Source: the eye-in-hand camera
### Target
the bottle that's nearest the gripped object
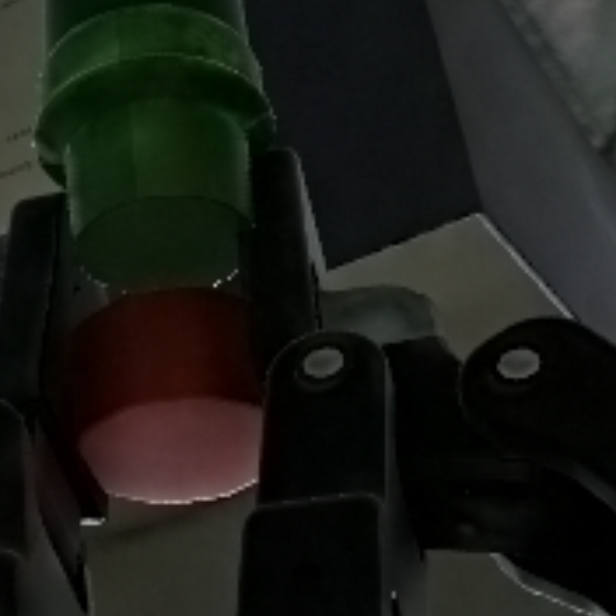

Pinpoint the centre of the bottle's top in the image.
(165, 248)
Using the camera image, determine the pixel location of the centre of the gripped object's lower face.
(173, 345)
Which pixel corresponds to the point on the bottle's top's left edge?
(72, 256)
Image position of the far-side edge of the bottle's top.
(169, 296)
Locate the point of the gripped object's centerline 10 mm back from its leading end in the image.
(180, 419)
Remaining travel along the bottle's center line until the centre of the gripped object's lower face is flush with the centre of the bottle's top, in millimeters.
6.6 mm
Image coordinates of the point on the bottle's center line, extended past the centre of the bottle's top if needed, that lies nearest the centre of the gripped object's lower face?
(170, 298)
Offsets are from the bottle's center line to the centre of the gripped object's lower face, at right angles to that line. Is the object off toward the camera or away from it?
away
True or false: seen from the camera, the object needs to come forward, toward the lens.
True
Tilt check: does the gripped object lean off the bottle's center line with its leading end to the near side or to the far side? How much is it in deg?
far side, 5 degrees
